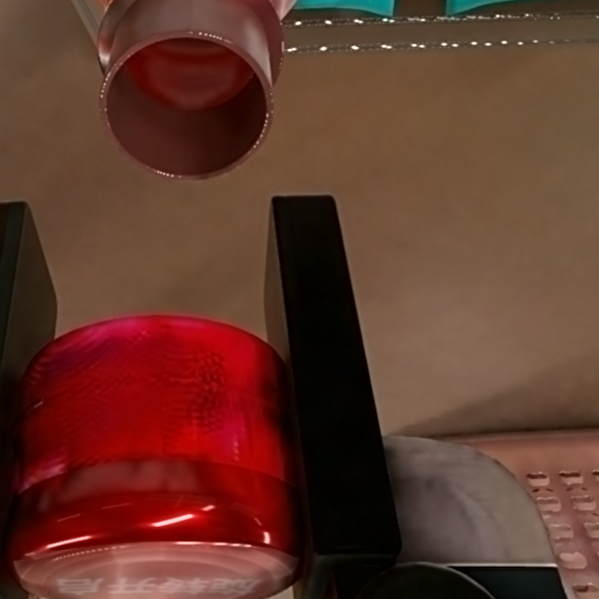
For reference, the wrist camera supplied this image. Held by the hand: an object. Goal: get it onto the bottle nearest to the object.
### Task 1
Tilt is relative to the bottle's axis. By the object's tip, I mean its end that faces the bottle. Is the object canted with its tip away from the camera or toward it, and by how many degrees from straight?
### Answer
Tip toward the camera, 11°

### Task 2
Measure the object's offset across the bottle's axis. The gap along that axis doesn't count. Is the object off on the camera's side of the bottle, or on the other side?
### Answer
the other side

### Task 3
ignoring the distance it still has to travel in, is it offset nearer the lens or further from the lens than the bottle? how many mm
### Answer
further from the lens, 12 mm

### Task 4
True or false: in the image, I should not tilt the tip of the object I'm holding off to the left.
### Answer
True

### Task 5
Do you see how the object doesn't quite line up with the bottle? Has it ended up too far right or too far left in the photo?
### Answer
It's ended up too far left.

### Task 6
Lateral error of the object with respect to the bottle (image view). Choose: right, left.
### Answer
Left
